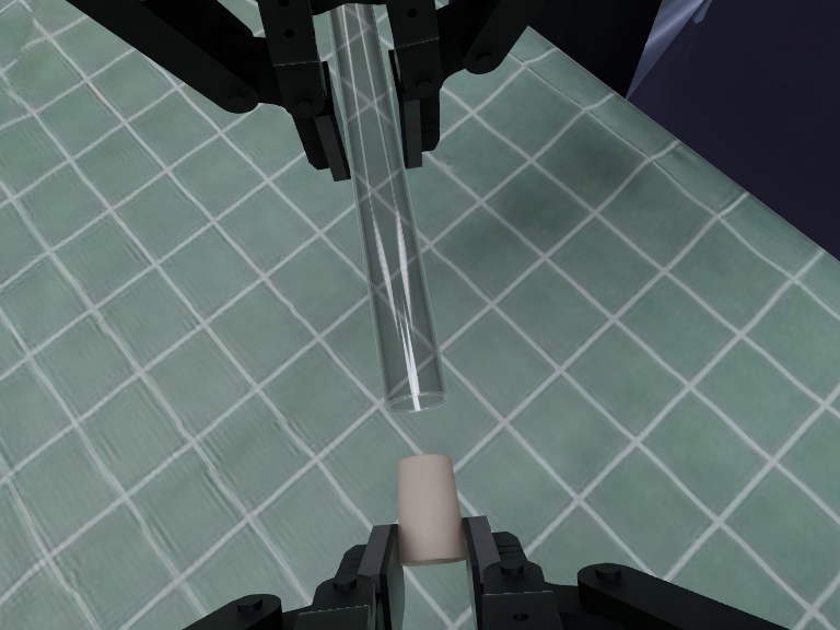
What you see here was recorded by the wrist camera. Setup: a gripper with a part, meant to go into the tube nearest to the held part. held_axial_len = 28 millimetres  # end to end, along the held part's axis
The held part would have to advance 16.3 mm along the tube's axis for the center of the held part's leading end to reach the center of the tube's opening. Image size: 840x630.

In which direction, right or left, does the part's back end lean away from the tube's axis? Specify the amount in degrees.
Left, 4.6°

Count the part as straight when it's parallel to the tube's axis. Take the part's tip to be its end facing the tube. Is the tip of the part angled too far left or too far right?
Too far right

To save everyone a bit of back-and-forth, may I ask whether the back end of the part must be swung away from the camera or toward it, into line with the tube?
Away

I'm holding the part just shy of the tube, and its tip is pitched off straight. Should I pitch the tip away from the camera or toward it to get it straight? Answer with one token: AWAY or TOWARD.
TOWARD
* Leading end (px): (424, 459)
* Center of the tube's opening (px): (417, 405)
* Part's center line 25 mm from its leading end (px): (432, 551)
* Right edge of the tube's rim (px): (445, 400)
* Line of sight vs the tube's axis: 75.5°
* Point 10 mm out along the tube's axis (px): (423, 438)
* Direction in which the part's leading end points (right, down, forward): [-0.08, -0.90, 0.44]
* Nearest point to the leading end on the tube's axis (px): (426, 459)
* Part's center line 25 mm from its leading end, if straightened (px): (439, 550)
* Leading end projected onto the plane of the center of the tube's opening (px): (415, 405)
